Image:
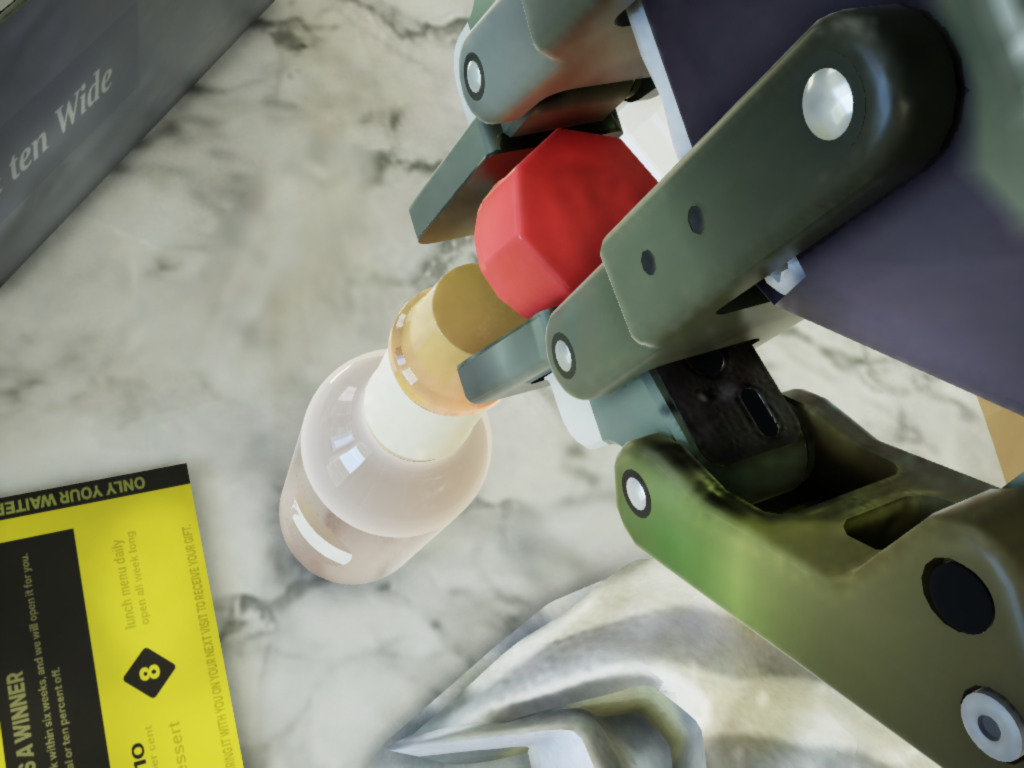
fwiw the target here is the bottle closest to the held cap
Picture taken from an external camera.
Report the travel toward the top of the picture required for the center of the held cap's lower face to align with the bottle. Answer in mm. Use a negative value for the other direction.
4.3
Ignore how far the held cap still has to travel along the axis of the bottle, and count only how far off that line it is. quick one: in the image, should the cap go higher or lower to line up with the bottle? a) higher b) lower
a
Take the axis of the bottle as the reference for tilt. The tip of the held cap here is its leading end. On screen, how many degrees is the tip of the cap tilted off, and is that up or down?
7°, up
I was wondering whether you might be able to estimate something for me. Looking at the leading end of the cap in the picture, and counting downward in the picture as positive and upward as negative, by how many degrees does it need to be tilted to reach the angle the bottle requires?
+7°
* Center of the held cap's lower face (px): (548, 246)
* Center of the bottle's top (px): (482, 309)
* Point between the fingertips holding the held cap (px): (493, 293)
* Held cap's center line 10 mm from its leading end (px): (580, 222)
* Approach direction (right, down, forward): [-0.28, 0.33, 0.90]
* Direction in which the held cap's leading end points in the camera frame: [-0.40, 0.20, 0.90]
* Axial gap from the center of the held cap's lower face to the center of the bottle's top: 33.5 mm
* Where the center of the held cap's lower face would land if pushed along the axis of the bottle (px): (489, 332)
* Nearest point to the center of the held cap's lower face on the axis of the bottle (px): (539, 219)
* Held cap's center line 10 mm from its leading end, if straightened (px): (571, 213)
